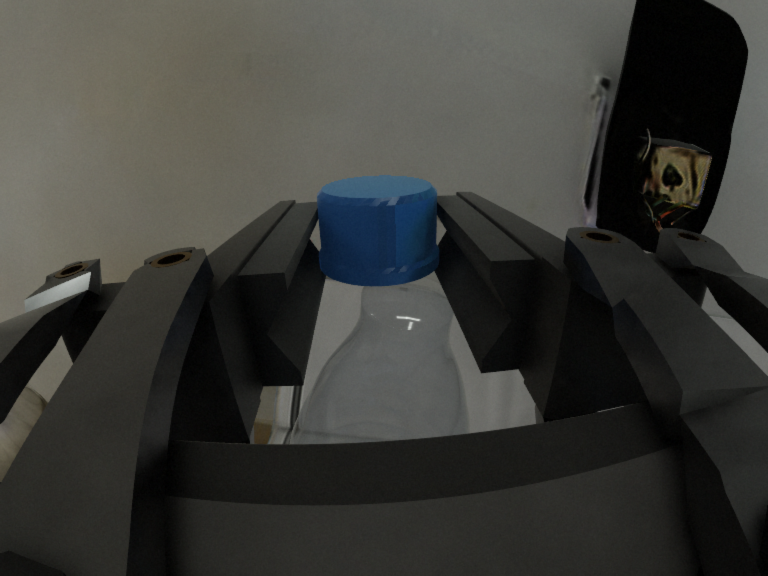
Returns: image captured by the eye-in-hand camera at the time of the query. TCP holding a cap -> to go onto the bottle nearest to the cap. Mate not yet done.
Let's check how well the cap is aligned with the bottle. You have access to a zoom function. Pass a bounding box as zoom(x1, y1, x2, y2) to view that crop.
zoom(230, 120, 480, 370)
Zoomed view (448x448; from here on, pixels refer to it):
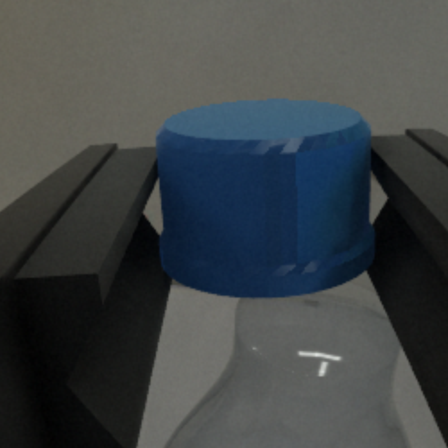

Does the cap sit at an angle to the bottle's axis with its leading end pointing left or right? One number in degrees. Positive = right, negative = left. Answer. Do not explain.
8.0

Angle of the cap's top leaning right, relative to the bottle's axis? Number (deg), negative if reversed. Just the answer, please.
-8.0

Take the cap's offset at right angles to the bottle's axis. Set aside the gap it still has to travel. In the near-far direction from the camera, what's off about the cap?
It's too far from the camera.

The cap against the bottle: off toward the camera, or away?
away

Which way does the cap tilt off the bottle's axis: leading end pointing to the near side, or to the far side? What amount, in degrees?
Near side, 6.0°

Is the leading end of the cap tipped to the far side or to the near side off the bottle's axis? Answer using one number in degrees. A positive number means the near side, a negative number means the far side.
6.0

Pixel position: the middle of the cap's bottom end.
[267, 250]

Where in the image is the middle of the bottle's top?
[320, 320]

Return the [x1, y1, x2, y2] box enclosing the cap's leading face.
[160, 214, 374, 299]

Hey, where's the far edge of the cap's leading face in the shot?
[277, 214]

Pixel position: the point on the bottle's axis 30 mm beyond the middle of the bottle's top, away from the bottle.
[350, 133]

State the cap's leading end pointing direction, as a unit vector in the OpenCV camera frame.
[0.03, 0.89, 0.45]

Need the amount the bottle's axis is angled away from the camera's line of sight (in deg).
55.4°

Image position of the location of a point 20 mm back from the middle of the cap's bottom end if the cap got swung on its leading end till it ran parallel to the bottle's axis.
[281, 127]

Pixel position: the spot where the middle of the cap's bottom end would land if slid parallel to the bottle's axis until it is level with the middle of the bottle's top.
[263, 291]
